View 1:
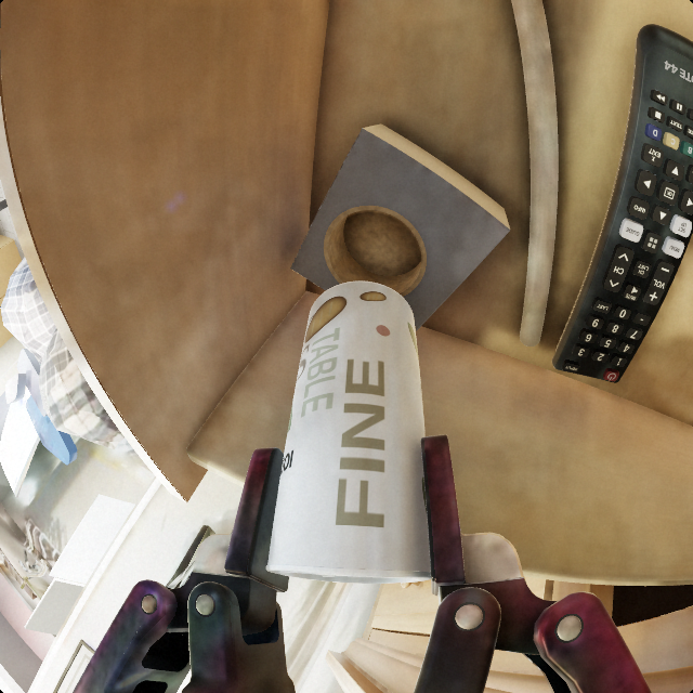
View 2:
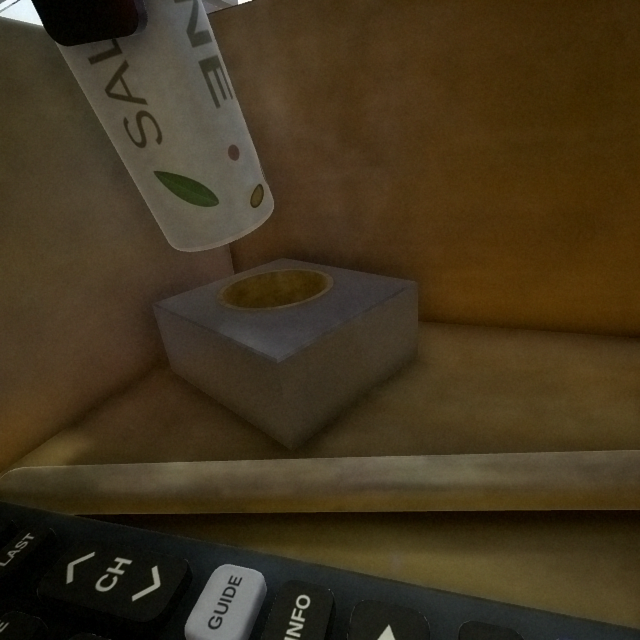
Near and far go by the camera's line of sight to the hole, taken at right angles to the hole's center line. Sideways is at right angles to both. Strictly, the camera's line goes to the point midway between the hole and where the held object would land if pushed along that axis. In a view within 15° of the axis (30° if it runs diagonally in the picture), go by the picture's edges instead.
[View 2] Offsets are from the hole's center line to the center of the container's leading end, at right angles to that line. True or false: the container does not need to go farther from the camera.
True
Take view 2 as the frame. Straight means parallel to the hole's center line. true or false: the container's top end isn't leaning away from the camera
true
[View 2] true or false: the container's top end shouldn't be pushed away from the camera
false
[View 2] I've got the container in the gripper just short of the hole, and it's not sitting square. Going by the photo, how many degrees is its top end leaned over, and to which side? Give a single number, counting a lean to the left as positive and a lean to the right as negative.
12°
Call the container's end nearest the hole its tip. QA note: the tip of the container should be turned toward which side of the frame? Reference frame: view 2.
Left
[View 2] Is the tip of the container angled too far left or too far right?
Too far right
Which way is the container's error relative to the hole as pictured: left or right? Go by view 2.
Left
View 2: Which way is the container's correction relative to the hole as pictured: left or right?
Right
